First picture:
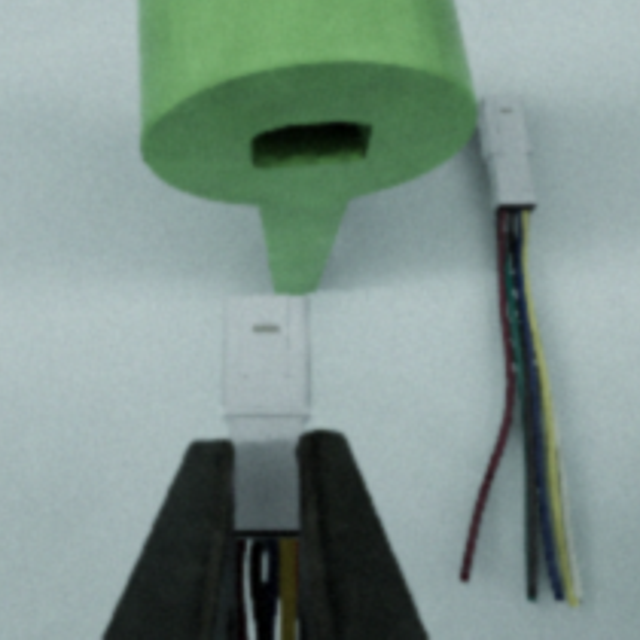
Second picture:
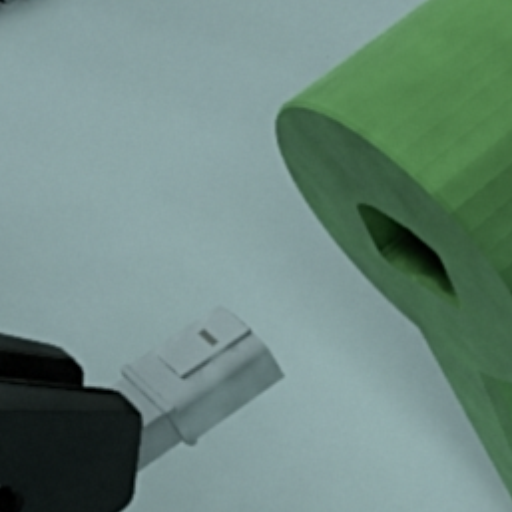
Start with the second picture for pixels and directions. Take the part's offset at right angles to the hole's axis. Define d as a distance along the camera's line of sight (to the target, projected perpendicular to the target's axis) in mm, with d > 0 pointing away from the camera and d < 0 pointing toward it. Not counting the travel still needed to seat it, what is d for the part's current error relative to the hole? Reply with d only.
7
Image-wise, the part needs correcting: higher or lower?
Lower
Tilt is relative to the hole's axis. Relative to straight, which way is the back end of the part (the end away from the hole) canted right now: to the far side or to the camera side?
Far side
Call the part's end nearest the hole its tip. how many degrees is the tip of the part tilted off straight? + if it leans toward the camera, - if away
+5°
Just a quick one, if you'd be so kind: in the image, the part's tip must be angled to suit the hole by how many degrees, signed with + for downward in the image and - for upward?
-6°
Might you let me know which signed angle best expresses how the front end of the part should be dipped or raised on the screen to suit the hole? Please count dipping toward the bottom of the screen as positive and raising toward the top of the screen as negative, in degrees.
-6°
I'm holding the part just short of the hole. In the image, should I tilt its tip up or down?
Up
